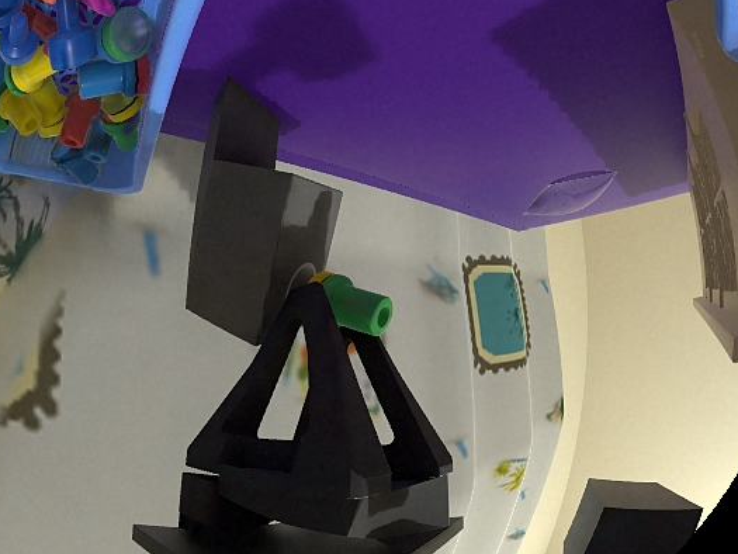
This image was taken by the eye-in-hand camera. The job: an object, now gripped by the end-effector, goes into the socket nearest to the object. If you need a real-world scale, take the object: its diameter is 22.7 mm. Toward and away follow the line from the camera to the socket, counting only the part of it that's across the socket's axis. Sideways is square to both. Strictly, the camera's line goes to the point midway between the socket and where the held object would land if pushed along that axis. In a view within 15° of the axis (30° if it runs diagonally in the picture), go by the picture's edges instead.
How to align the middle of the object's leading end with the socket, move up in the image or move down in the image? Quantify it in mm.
0.1 mm down

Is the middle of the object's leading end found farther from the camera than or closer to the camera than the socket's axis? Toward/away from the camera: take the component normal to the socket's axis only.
closer

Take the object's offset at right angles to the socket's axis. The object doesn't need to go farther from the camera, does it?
Yes, it does.

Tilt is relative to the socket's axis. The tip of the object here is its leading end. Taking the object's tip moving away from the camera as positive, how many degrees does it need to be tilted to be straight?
-16.2°

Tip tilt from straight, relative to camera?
16.2° away from the camera.

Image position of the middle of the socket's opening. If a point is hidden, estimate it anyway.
(301, 290)

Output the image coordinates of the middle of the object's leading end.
(319, 297)

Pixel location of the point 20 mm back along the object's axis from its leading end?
(358, 309)

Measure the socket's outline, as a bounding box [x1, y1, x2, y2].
[286, 266, 314, 315]

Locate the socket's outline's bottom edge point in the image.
(292, 315)

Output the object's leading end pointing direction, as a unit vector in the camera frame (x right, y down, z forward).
[-0.75, -0.10, 0.65]

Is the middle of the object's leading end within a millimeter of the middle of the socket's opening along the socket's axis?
no

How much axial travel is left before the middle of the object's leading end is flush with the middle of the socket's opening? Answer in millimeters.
11.8 mm

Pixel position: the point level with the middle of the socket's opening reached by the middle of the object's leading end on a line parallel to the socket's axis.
(295, 288)

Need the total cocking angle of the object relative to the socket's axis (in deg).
16.3

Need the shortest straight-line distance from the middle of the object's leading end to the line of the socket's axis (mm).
6.0
